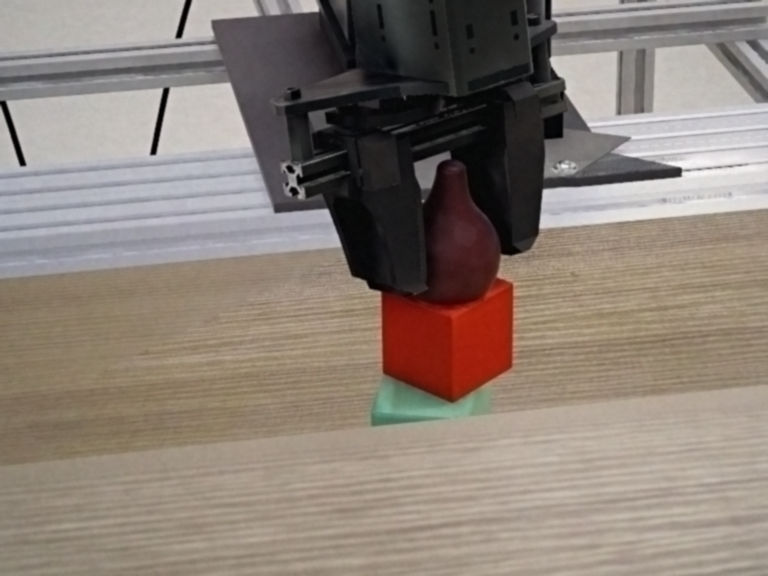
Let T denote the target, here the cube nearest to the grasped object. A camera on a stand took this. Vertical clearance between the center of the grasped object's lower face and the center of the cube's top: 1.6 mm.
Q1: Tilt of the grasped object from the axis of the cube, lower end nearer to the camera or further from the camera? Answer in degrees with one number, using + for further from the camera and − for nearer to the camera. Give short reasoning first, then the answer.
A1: Lower end at (444, 281)
30 mm back along its center line: (449, 192)
If it were straight, that would be at (443, 189)
The difference has a component of 2.8 px nearer to the camera
At about 1.39 px/mm, that's 2.8 / 1.39 = 2.0 mm
Its top leans asin(2.0 / 30) = 4° that way, so its lower end points further from the camera
Answer: 4
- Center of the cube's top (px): (446, 285)
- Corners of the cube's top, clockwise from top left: (377, 289), (440, 256), (514, 282), (453, 317)
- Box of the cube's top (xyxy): [377, 256, 514, 317]
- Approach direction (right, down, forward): [0.02, 0.90, 0.44]
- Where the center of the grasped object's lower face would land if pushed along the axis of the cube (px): (444, 286)
